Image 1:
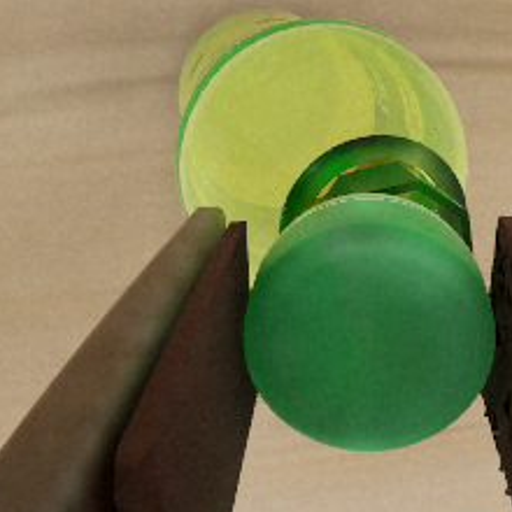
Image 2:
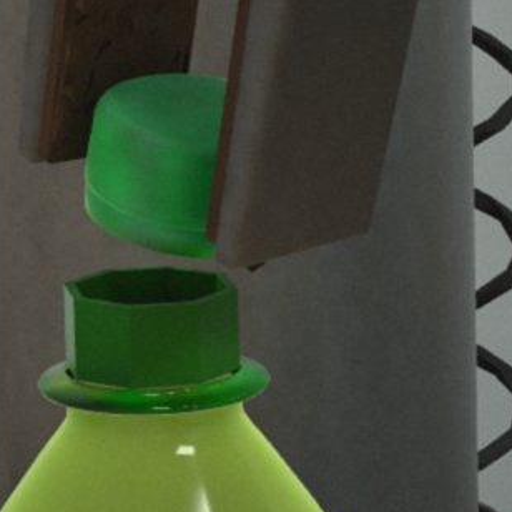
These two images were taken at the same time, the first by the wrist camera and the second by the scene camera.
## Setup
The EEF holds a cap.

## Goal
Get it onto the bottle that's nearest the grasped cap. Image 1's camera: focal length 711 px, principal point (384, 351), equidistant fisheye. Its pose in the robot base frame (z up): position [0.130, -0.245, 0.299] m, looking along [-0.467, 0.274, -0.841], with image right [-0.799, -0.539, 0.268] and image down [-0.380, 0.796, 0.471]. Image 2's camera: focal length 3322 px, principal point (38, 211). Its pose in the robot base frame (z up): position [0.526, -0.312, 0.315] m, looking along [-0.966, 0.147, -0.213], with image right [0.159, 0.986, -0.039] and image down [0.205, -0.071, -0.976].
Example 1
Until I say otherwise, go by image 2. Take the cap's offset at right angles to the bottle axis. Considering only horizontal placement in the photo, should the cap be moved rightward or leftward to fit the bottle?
It should be moved leftward.
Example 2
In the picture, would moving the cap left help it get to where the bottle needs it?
Yes
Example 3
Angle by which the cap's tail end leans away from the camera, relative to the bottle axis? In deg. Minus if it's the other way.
-11
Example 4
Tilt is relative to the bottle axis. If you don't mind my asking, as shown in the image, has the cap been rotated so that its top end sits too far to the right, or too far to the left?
Its top end sits 9° too far to the right.
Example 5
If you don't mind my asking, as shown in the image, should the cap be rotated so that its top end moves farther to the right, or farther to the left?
Its top end should move 9° farther to the left.
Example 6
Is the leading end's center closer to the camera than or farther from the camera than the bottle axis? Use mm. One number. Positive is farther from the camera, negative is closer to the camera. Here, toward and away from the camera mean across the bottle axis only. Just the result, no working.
-5.2
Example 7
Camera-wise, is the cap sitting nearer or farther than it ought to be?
nearer
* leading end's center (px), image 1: (368, 299)
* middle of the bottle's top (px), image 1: (400, 260)
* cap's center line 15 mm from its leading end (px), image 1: (369, 352)
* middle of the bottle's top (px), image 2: (150, 285)
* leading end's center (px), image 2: (189, 213)
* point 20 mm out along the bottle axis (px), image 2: (145, 144)
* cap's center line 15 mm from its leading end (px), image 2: (203, 112)
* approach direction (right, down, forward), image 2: [0.04, 0.98, 0.21]
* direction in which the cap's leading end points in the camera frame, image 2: [-0.11, 0.91, 0.40]
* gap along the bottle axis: 11.2 mm
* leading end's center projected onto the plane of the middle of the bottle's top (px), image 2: (192, 293)
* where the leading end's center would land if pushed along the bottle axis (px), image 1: (349, 268)
